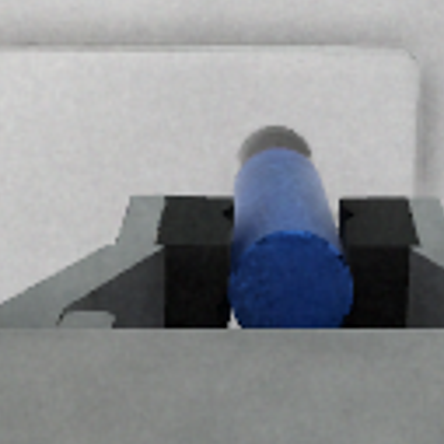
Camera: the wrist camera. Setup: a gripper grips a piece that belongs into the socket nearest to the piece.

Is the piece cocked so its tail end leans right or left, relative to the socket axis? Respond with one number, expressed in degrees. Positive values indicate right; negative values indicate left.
0

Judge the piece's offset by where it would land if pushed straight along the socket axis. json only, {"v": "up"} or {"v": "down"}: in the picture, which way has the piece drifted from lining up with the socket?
{"v": "up"}

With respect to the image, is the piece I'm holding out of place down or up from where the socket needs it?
up

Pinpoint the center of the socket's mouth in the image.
x=274, y=164

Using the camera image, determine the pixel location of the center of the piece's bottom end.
x=278, y=191

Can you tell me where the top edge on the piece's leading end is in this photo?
x=278, y=146

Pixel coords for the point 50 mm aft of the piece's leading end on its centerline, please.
x=290, y=290

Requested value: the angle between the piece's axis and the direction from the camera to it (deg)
14 degrees

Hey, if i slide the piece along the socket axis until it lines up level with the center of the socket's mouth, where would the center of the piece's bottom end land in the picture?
x=272, y=146
